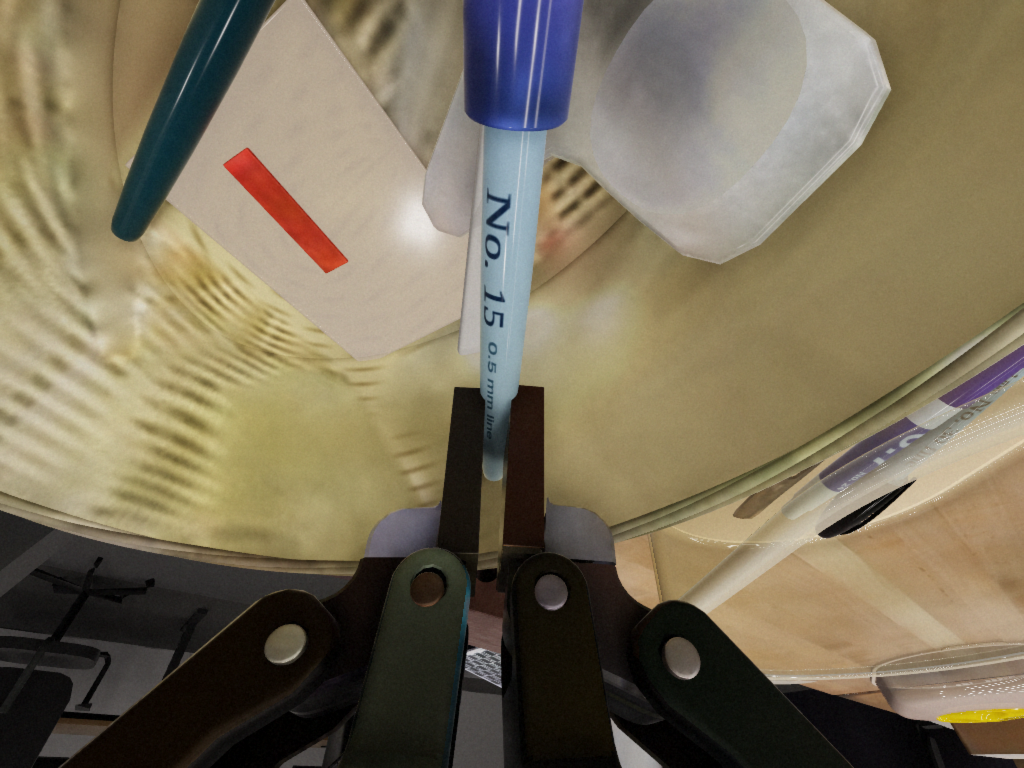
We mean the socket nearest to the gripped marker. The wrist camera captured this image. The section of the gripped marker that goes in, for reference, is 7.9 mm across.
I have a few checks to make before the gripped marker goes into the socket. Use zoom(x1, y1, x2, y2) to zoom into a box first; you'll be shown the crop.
zoom(350, 350, 640, 640)
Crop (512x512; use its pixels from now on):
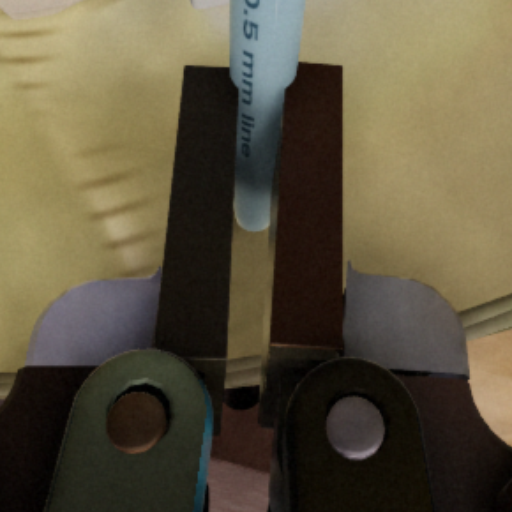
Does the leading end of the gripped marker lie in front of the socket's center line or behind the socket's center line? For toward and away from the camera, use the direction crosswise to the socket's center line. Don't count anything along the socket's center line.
in front
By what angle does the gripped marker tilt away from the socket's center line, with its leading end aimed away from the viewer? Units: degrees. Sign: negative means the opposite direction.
-2
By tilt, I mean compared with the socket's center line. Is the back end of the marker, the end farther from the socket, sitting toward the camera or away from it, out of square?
Away from it
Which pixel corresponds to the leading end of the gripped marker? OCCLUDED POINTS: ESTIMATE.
(254, 218)
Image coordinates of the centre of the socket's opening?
(241, 386)
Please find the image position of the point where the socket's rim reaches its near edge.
(238, 410)
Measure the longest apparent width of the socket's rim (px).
48 px
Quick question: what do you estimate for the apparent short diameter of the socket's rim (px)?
46 px
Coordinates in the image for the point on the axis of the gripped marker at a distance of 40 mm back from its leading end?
(267, 23)
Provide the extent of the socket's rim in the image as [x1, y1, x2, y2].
[217, 363, 264, 410]
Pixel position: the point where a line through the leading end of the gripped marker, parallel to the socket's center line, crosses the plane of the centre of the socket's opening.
(238, 396)
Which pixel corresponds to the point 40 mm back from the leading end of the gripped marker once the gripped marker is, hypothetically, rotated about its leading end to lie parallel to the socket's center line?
(270, 31)
